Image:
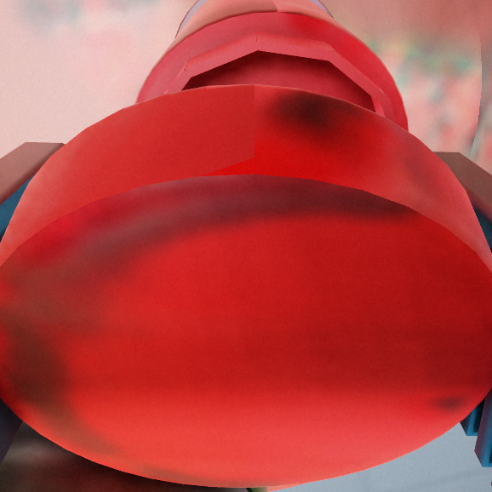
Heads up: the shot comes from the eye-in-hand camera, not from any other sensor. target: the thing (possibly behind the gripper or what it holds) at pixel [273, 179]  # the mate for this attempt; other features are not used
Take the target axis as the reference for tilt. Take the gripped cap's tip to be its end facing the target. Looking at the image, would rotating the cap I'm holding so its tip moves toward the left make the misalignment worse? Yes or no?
No
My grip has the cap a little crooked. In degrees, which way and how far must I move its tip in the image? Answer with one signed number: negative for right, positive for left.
2°
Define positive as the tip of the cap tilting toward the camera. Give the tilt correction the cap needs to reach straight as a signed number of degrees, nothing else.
-15
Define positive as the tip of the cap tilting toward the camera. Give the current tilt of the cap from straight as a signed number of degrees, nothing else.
15
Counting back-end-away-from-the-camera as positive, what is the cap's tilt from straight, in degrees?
15 degrees
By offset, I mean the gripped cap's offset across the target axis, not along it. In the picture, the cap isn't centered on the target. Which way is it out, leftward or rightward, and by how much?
Leftward, 4 mm
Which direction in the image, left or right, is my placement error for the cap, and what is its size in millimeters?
Left, 4 mm
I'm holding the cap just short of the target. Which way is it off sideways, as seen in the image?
Left.
